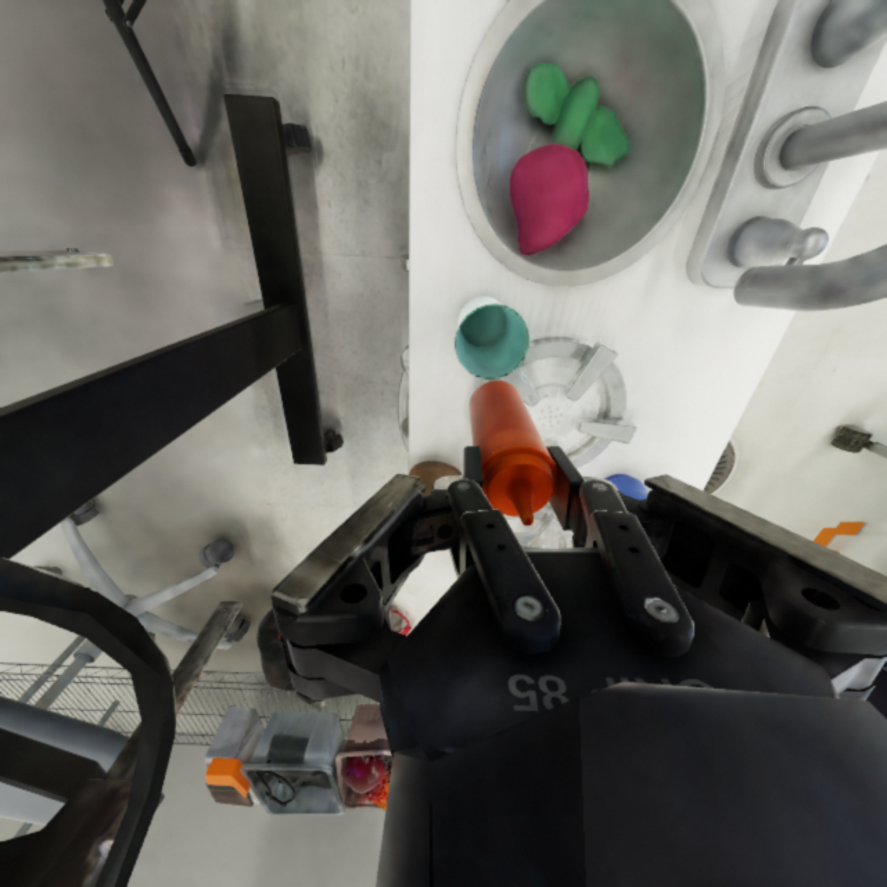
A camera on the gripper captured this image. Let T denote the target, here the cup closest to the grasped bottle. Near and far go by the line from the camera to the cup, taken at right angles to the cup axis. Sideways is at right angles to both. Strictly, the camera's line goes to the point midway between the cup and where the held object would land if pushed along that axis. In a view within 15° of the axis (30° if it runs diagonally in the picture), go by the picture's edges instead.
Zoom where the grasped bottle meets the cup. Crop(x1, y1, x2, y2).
crop(330, 230, 680, 580)
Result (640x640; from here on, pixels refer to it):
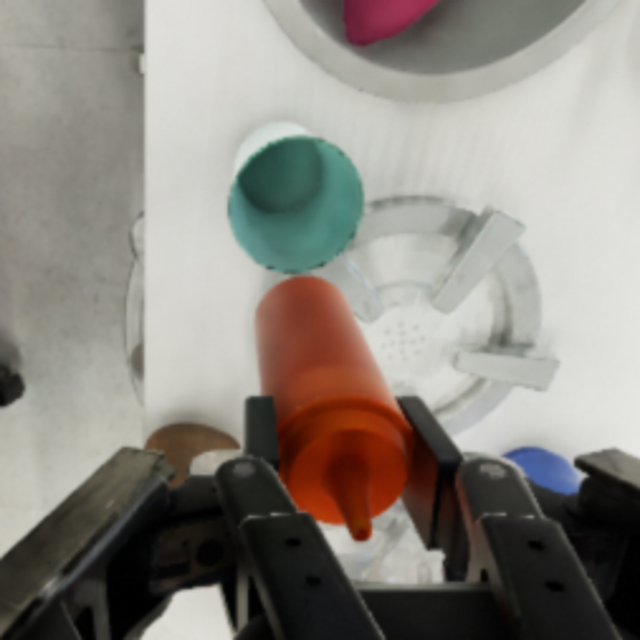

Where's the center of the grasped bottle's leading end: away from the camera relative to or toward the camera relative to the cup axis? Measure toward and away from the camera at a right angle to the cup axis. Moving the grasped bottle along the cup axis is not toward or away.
Away

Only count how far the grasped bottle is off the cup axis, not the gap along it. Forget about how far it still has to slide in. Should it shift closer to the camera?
Yes

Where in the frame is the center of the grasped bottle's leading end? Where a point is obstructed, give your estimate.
(301, 320)

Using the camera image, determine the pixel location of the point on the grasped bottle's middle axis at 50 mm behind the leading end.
(321, 391)

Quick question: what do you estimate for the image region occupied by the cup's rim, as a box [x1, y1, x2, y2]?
[231, 139, 360, 270]

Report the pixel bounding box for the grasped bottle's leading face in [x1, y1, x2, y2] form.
[253, 274, 350, 364]

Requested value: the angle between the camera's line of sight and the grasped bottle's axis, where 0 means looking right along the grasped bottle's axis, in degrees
24.1°

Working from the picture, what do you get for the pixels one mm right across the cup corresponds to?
3.0

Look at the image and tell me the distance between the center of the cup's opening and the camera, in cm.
23.4 cm

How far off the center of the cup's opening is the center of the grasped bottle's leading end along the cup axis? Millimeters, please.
Unclear from this far: roughly 10 to 35 mm. A closer look would help.

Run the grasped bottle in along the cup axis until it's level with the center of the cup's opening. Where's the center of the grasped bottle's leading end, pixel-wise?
(296, 301)

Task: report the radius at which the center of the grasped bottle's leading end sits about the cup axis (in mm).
34.4 mm
